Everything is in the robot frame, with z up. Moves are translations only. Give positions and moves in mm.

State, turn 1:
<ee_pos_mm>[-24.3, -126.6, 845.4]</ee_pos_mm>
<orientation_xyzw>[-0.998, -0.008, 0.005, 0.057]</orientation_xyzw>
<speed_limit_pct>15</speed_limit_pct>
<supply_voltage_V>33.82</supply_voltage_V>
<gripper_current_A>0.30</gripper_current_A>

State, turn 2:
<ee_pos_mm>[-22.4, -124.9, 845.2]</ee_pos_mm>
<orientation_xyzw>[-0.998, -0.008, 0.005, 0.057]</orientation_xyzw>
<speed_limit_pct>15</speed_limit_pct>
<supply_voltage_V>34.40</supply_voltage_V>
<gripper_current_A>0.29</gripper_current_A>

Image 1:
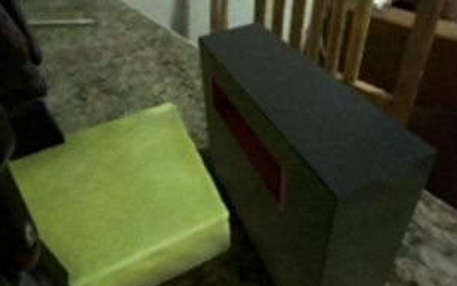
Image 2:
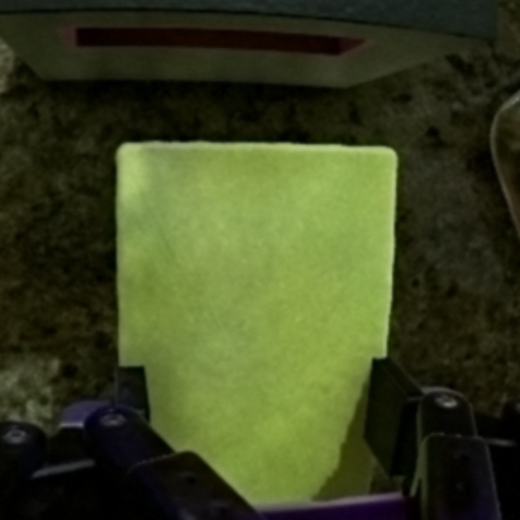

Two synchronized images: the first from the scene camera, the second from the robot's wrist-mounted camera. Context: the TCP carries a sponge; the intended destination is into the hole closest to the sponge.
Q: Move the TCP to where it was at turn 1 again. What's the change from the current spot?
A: [-1.9, -1.7, 0.2]
